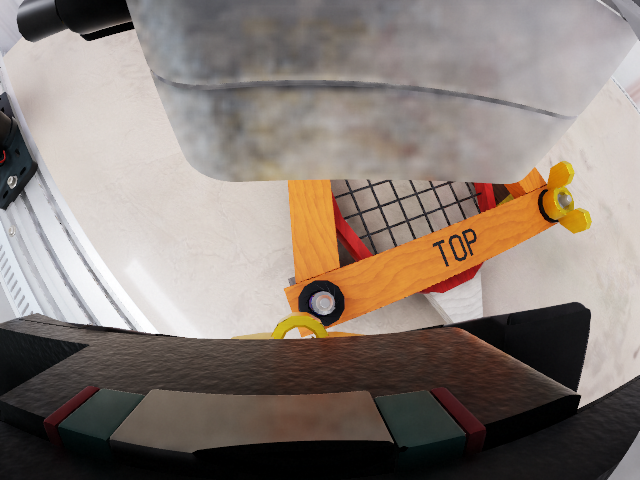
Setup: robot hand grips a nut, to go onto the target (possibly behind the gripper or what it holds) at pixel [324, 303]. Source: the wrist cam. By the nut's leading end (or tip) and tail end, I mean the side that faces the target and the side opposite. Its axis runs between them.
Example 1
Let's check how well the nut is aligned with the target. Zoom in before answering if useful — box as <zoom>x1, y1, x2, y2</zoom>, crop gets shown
<zoom>240, 280, 360, 400</zoom>
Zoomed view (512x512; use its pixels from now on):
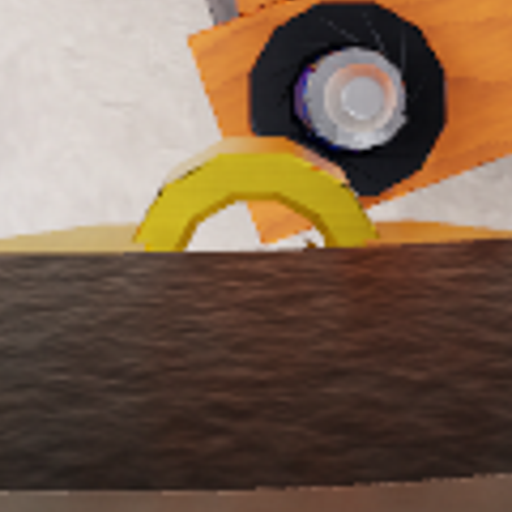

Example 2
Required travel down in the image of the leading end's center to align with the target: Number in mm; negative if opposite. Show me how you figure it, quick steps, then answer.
Leading end at [256, 249], target at [362, 98]
Gap along the axis ≈ 21.1 mm
Pushed straight on, it lands at [257, 229]
Its miss has a component of 131.2 px down in the image
Scale that way ≈ 8.83 px/mm
Offset = 131.2 / 8.83 = 14.9 mm
So: -14.9
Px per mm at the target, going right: 8.9
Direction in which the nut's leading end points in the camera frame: [-0.07, 0.13, 0.99]
